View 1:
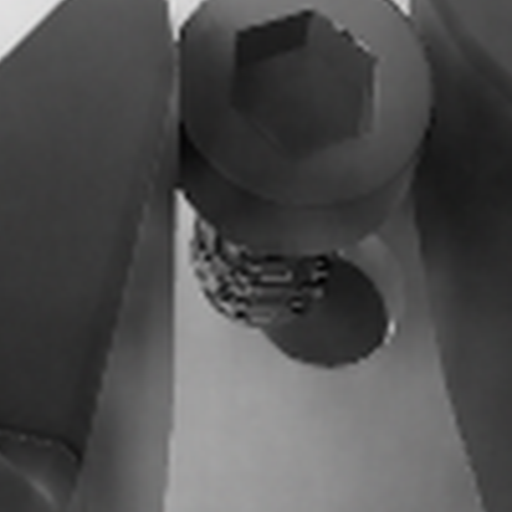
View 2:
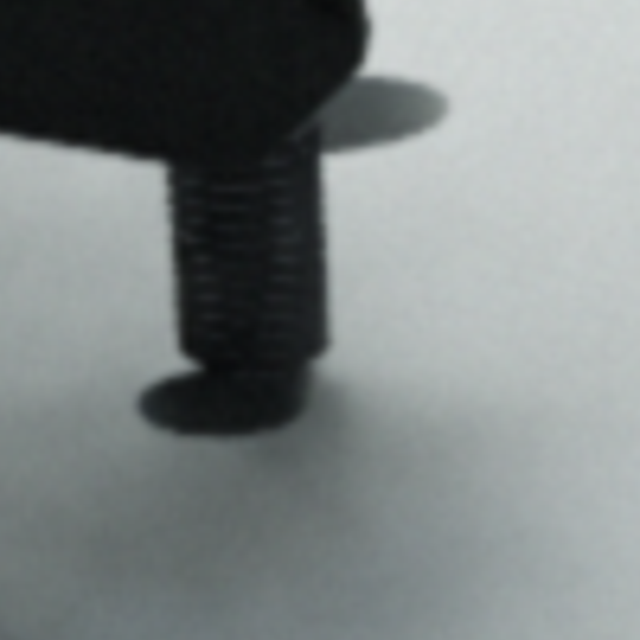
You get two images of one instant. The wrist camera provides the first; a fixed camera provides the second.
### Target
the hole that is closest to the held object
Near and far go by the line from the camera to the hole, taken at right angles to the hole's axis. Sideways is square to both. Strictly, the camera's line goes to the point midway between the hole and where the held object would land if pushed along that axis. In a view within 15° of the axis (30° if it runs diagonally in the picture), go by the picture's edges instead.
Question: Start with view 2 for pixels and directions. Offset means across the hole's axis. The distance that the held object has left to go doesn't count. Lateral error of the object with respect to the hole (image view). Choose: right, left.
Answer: Right

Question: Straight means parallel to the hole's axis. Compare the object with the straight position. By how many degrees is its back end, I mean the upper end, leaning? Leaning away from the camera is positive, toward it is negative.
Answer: -4.0°

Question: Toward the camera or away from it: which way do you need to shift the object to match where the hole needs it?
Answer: Toward

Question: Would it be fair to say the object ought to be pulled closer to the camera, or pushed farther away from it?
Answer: pulled

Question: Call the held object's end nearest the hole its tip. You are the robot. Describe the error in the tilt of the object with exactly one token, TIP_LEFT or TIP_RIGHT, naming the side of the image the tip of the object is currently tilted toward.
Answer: TIP_LEFT

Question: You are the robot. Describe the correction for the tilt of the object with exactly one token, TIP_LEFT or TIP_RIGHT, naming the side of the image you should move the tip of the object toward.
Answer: TIP_RIGHT

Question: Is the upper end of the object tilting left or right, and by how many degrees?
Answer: Right, 4.2 degrees
